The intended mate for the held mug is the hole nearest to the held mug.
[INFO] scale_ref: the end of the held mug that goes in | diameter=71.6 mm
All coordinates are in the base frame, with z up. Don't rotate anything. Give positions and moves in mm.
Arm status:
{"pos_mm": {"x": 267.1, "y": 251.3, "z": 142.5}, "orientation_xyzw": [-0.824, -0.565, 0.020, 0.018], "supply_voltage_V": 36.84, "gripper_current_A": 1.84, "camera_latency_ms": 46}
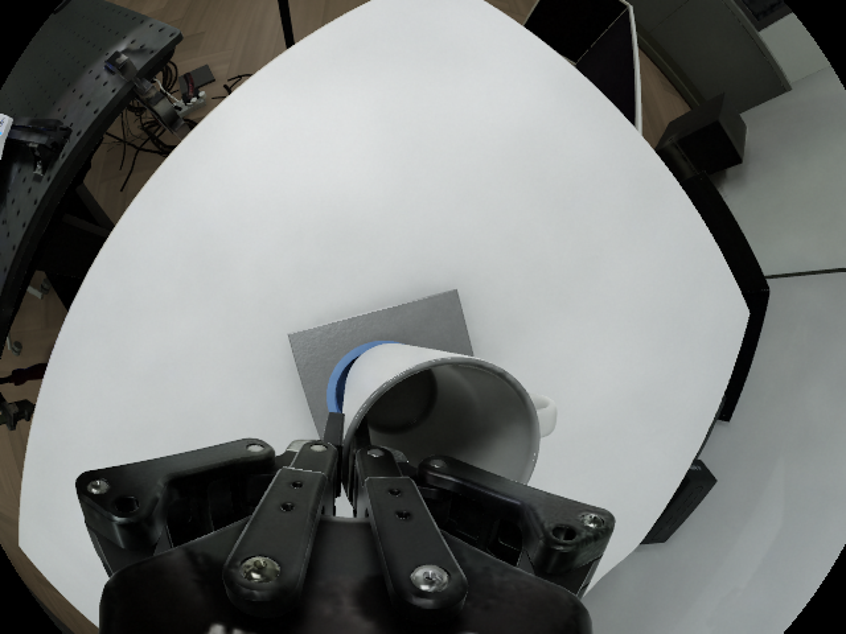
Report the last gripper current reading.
1.84 A
